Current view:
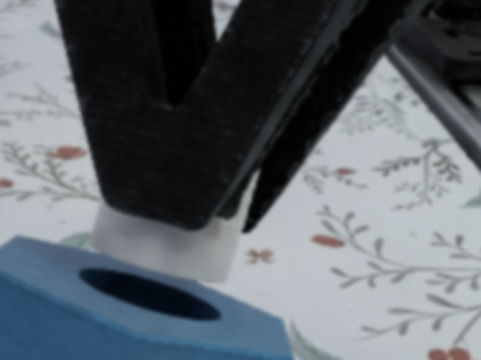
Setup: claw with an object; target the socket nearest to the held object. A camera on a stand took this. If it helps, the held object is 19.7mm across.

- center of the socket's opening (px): [152, 294]
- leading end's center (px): [160, 262]
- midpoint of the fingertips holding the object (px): [193, 210]
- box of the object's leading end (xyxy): [88, 241, 227, 283]
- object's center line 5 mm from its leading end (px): [169, 230]
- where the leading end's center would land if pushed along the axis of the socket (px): [149, 293]
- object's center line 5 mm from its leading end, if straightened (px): [171, 230]
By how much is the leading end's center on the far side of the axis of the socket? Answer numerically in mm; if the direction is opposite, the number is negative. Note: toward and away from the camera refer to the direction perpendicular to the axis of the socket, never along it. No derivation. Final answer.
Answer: 0.2
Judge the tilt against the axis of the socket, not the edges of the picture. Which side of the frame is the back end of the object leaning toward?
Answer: Left
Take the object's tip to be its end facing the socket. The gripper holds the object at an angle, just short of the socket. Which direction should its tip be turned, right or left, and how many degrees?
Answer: Left, 3 degrees
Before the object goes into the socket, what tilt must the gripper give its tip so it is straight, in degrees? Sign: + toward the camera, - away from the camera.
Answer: -2°
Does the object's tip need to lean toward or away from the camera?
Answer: It needs to lean away from the camera.
